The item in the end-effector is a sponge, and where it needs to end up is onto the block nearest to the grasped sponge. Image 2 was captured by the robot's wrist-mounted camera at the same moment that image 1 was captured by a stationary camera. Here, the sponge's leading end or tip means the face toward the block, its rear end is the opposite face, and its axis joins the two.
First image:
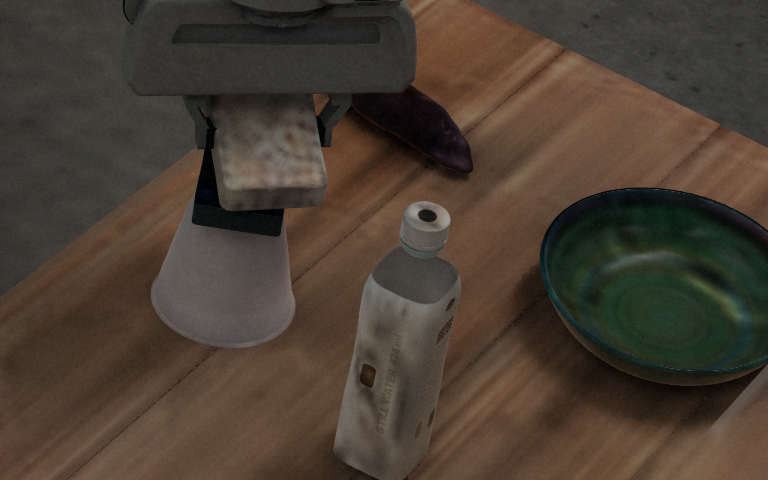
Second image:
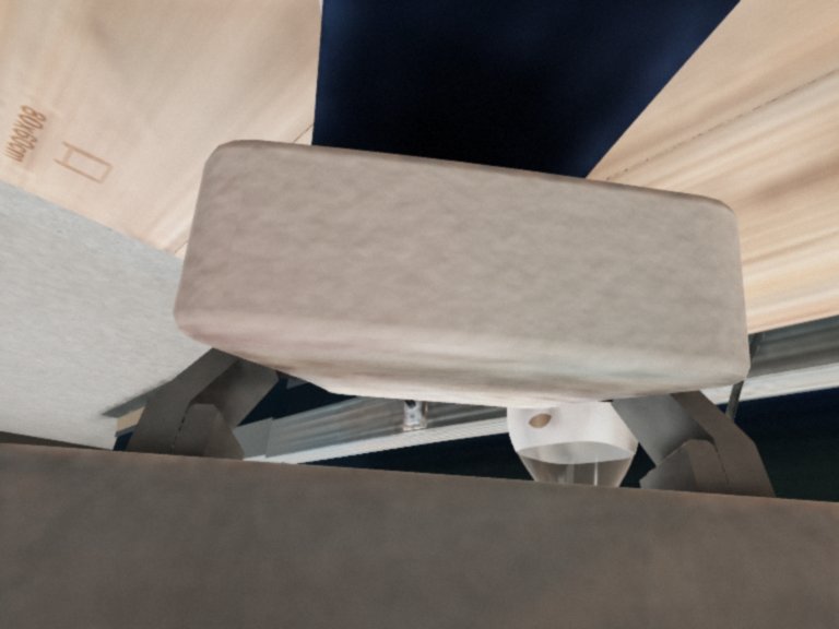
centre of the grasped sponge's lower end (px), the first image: [261, 143]
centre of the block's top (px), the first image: [246, 146]
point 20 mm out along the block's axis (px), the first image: [249, 123]
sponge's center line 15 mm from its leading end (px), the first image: [264, 130]
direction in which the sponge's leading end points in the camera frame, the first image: [-0.17, 0.59, 0.79]
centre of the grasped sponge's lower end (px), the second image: [455, 285]
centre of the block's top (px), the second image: [438, 185]
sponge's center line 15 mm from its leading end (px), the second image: [451, 345]
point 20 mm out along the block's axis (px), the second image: [435, 259]
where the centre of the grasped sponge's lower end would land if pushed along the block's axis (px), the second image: [456, 232]
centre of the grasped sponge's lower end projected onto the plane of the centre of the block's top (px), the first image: [258, 161]
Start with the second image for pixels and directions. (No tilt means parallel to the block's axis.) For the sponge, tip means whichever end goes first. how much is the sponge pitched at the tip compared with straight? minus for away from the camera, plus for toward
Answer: +14°
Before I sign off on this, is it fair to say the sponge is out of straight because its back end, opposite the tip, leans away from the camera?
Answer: Yes
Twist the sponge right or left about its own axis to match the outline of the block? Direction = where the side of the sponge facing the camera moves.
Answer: right
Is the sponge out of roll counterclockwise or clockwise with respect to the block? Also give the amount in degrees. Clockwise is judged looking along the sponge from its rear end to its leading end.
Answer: 14 degrees counterclockwise
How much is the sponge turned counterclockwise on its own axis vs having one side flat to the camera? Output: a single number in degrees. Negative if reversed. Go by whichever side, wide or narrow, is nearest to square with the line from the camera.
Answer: -3
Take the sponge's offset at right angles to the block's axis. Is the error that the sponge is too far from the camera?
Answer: Yes
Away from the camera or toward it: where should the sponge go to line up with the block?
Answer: Toward it
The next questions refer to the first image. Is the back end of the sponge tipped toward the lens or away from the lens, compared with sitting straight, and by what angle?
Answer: Toward the lens, 14°
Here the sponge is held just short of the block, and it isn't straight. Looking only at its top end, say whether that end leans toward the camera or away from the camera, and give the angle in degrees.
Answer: Toward the camera, 14°
